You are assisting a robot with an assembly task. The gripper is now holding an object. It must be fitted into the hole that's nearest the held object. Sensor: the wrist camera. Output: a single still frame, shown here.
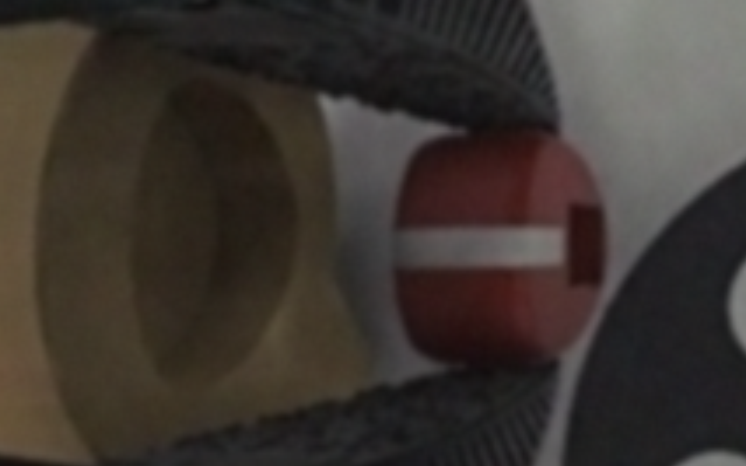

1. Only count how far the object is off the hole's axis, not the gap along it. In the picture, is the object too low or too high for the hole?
It's too low in the picture.
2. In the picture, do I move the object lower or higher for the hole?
Move it higher in the picture.
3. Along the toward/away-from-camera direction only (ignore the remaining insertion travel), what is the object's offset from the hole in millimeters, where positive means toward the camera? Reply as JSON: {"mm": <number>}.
{"mm": -24.9}
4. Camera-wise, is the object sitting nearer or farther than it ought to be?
farther
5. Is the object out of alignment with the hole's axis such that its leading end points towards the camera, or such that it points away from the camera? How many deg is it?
6° away
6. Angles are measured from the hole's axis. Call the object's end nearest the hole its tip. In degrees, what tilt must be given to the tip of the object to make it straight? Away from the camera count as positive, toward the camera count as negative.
-6°
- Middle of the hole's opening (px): x=219, y=233
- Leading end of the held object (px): x=444, y=248
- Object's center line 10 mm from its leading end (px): x=512, y=247
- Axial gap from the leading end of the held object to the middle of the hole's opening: 18.2 mm
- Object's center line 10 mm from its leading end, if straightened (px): x=515, y=248
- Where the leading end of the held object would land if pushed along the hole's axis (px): x=314, y=248
